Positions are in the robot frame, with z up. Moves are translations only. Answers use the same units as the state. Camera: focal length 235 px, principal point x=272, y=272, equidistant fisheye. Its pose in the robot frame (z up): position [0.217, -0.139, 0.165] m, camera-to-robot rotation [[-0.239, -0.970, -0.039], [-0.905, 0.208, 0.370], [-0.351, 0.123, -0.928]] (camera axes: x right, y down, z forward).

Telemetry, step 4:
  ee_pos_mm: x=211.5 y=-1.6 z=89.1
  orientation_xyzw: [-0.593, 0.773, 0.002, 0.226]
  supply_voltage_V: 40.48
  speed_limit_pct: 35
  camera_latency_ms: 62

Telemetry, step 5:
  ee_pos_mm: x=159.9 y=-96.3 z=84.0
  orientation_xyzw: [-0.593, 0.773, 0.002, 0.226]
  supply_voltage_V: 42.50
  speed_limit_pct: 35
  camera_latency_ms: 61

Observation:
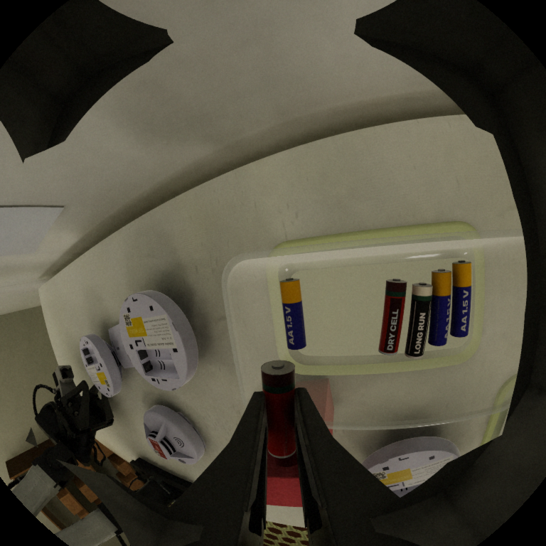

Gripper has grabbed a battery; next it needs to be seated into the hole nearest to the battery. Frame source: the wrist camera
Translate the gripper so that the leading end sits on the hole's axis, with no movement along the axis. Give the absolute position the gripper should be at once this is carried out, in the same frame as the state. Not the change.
x=159.9 y=-96.9 z=80.8
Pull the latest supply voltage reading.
42.50 V
